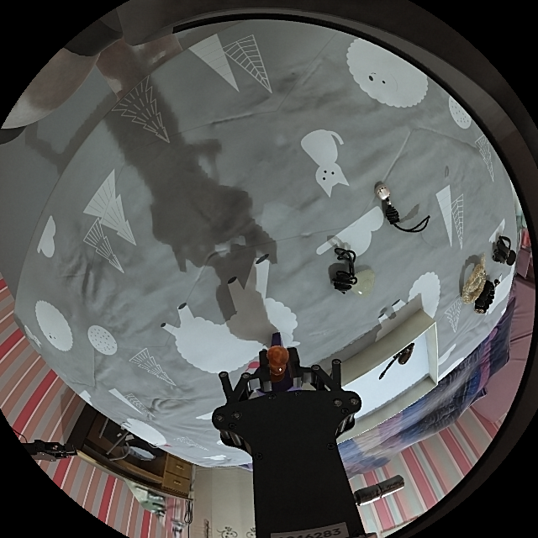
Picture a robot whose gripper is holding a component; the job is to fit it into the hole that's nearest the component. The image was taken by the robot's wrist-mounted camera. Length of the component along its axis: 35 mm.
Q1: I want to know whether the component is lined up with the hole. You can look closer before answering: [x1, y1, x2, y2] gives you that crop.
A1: [210, 310, 310, 410]
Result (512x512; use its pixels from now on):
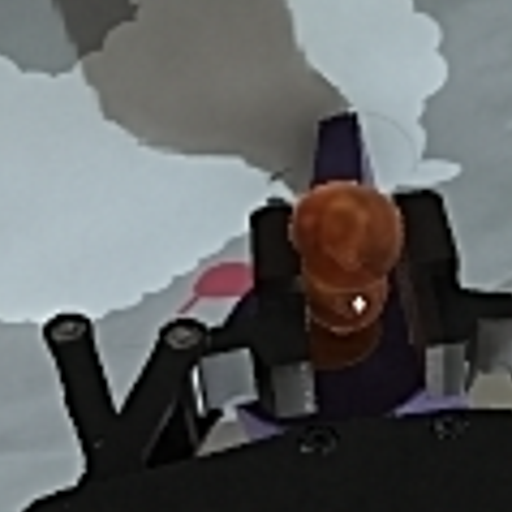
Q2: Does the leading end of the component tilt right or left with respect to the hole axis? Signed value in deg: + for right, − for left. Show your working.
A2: Leading end at (342, 325)
30 mm back along its center line: (345, 223)
If it were straight, that would be at (305, 212)
The difference has a component of 34.5 px right
At about 6.38 px/mm, that's 34.5 / 6.38 = 5.4 mm
Its rear end leans asin(5.4 / 30) = 10° that way, so its leading end points left
=> -10
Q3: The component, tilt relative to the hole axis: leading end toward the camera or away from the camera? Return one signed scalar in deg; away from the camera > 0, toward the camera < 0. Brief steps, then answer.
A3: Leading end at (342, 325)
30 mm back along its center line: (345, 223)
If it were straight, that would be at (305, 212)
The difference has a component of 18.7 px toward the camera
At about 4.36 px/mm, that's 18.7 / 4.36 = 4.3 mm
Its rear end leans asin(4.3 / 30) = 8° that way, so its leading end points away from the camera
=> 8
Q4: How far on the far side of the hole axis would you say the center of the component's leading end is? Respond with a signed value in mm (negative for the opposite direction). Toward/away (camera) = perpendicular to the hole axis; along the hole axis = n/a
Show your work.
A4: Leading end at (342, 325), hole at (332, 334)
Gap along the axis ≈ 4.2 mm
Pushed straight in, it lands at (347, 339)
Its miss has a component of 9.3 px toward the camera
Scale that way ≈ 4.17 px/mm
Offset = 9.3 / 4.17 = 2.2 mm
=> -2.2
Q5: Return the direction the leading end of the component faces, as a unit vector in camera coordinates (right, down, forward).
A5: [0.01, 0.88, 0.47]
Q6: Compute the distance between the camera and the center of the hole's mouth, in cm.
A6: 20.0 cm
